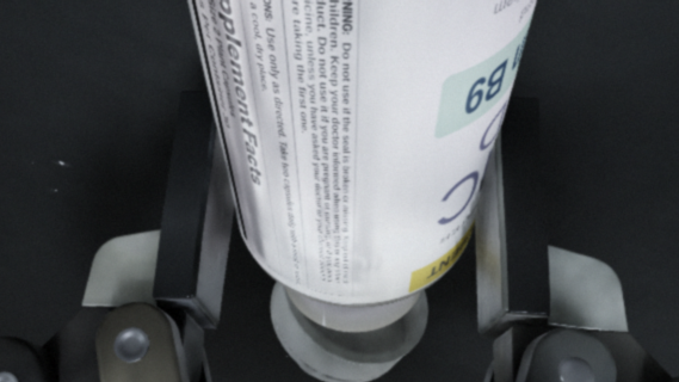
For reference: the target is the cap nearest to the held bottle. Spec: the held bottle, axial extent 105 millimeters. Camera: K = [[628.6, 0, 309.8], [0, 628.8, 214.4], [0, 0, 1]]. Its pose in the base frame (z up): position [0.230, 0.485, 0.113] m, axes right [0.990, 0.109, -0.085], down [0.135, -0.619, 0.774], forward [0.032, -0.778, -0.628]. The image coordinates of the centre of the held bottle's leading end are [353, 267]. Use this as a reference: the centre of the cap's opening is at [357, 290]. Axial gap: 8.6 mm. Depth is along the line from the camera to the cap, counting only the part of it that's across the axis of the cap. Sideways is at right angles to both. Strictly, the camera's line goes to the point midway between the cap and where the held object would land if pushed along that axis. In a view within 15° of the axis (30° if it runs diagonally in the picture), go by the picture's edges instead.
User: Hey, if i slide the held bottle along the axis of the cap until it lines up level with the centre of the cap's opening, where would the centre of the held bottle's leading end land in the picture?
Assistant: [341, 284]
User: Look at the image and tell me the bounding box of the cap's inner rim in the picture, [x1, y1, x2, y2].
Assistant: [292, 233, 419, 354]
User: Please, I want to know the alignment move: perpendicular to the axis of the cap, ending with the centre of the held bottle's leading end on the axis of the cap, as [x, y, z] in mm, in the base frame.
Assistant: [4.4, -0.9, 0.4]
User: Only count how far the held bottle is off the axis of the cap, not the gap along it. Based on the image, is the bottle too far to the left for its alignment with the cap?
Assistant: Yes
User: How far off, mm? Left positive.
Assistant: 4.2 mm
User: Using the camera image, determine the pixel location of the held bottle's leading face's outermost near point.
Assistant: [318, 323]
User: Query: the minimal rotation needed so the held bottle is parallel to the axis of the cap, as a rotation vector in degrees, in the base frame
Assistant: [-2, 0, -20]
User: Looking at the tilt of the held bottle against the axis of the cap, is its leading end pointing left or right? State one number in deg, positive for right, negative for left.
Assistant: 16.8
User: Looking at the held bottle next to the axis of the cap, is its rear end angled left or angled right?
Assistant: Left
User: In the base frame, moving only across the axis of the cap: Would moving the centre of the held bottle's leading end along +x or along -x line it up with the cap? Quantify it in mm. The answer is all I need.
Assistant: 4.4 mm +x
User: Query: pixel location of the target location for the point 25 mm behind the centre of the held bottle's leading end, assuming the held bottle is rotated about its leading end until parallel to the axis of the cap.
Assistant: [393, 208]
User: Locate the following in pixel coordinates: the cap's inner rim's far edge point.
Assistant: [386, 248]
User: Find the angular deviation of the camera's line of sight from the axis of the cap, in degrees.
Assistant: 37.3
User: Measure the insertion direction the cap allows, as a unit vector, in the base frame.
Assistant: [-0.20, -0.98, 0.00]
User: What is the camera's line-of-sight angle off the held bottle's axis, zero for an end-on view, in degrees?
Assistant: 32.1
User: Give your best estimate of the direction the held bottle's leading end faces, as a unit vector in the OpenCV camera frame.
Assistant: [0.05, 0.60, 0.80]
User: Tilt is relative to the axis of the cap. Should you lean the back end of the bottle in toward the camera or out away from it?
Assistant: away
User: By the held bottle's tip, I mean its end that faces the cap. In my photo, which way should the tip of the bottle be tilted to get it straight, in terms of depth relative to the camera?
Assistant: Toward the camera
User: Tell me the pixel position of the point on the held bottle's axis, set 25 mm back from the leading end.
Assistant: [354, 206]
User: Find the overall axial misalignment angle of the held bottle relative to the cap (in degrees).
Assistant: 20.3
